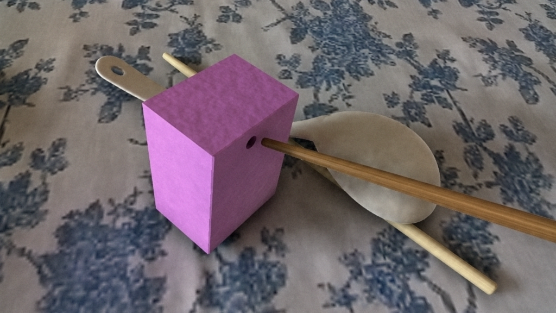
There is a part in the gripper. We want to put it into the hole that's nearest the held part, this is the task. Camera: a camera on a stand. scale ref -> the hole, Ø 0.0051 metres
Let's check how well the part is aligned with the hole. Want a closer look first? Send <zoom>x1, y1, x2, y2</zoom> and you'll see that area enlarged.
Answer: <zoom>220, 80, 330, 190</zoom>
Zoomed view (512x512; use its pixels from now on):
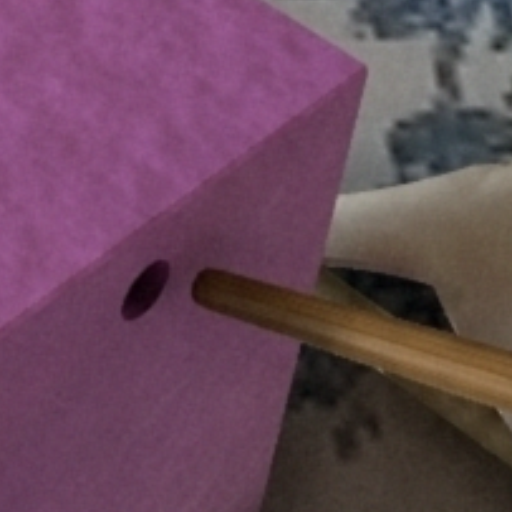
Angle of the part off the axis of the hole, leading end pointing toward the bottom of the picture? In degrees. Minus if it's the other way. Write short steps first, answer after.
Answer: Leading end at [197, 284]
10 mm back along its center line: [324, 323]
If it were straight, that would be at [305, 360]
The difference has a component of 41.1 px toward the top of the picture
At about 14.2 px/mm, that's 41.1 / 14.2 = 2.9 mm
Its tail end leans asin(2.9 / 10) = 17° that way, so its leading end points toward the bottom of the picture
Answer: 17
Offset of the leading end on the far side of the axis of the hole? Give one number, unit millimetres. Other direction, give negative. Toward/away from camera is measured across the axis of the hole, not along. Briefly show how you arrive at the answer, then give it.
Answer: Leading end at [197, 284], hole at [145, 290]
Gap along the axis ≈ 1.5 mm
Pushed straight in, it lands at [182, 274]
Its miss has a component of 20.4 px further from the camera
Scale that way ≈ 5.55 px/mm
Offset = 20.4 / 5.55 = 3.7 mm
Answer: 3.7
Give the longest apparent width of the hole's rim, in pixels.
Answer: 73
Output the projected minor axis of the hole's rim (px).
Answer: 29
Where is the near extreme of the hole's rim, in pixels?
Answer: [133, 282]
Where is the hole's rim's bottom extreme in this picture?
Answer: [124, 320]
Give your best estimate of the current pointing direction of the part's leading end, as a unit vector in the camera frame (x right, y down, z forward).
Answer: [-0.91, -0.29, 0.31]
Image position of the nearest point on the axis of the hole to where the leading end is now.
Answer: [161, 301]
